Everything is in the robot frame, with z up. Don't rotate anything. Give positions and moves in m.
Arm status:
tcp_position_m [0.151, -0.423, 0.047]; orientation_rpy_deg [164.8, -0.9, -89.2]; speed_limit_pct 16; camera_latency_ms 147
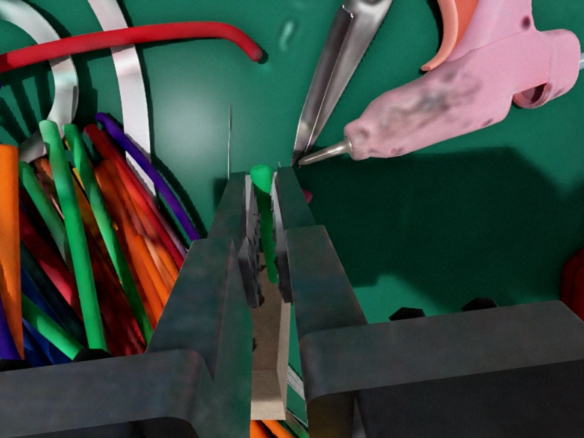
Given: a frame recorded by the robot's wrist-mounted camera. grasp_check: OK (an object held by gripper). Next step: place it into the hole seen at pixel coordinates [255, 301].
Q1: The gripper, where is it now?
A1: [0.151, -0.423, 0.047]
